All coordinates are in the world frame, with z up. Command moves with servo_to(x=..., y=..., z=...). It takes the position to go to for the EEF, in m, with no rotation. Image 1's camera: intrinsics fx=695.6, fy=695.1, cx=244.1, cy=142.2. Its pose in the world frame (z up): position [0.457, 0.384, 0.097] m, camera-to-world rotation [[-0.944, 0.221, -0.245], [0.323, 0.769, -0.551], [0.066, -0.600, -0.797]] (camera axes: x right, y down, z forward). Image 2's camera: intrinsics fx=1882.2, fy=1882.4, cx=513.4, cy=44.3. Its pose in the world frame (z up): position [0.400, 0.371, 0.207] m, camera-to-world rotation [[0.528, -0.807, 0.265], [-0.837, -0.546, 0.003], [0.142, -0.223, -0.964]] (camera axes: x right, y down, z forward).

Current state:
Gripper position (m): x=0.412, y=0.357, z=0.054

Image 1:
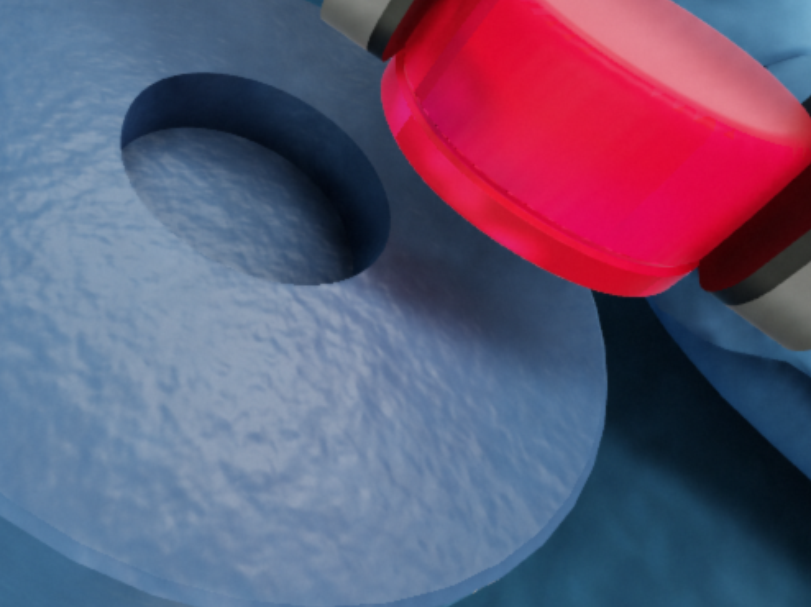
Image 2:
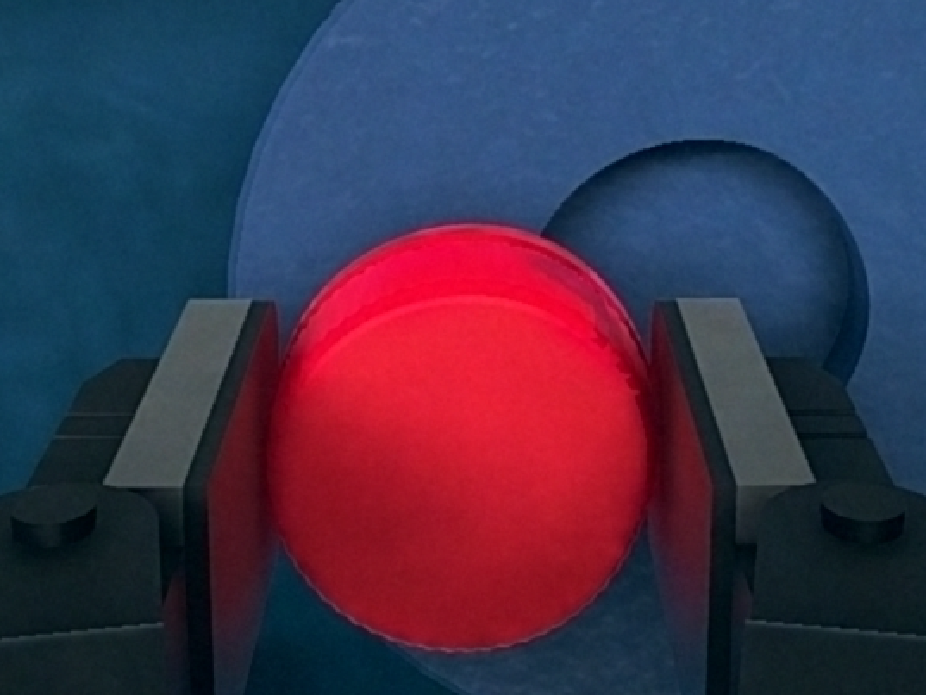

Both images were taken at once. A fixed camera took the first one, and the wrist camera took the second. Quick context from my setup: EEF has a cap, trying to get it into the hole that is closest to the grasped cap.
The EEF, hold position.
servo_to(x=0.412, y=0.357, z=0.054)
